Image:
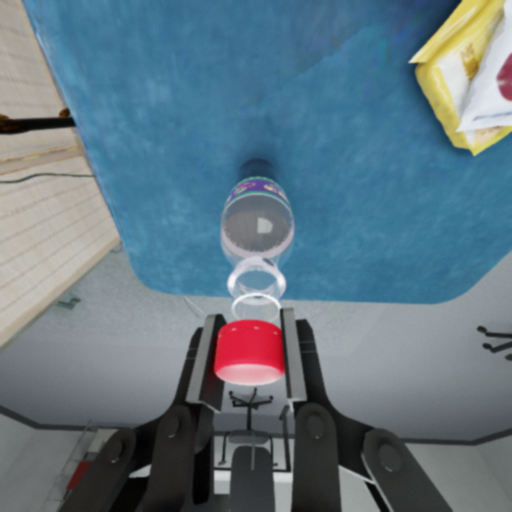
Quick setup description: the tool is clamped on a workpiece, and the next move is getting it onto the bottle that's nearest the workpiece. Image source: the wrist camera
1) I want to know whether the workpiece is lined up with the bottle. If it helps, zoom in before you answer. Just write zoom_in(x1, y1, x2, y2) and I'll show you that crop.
zoom_in(190, 270, 330, 410)
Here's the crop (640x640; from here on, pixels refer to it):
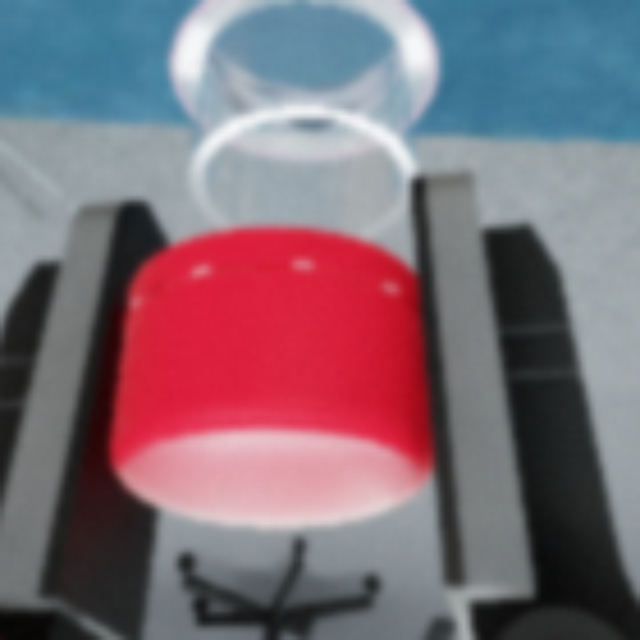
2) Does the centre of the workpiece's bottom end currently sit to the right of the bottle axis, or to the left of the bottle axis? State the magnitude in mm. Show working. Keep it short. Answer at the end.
Leading end at [277, 300], bottle at [303, 184]
Gap along the axis ≈ 9.8 mm
Pushed straight on, it lands at [281, 221]
Its miss has a component of 21.2 px to the left
Scale that way ≈ 8.99 px/mm
Offset = 21.2 / 8.99 = 2.4 mm
=> 2.4 mm left
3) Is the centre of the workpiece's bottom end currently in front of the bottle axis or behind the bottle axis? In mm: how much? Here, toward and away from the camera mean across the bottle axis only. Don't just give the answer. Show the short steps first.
Leading end at [277, 300], bottle at [303, 184]
Gap along the axis ≈ 9.8 mm
Pushed straight on, it lands at [281, 221]
Its miss has a component of 37.5 px away from the viewer
Scale that way ≈ 5.58 px/mm
Offset = 37.5 / 5.58 = 6.7 mm
=> 6.7 mm behind
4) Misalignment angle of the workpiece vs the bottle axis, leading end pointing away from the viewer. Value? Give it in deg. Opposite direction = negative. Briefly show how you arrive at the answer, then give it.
Leading end at [277, 300]
10 mm back along its center line: [275, 402]
If it were straight, that would be at [274, 397]
The difference has a component of 5.0 px away from the viewer
At about 5.08 px/mm, that's 5.0 / 5.08 = 1.0 mm
Its back end leans asin(1.0 / 10) = 6° that way, so its leading end points toward the viewer
=> -6
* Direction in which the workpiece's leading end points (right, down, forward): [0.01, -0.68, 0.74]
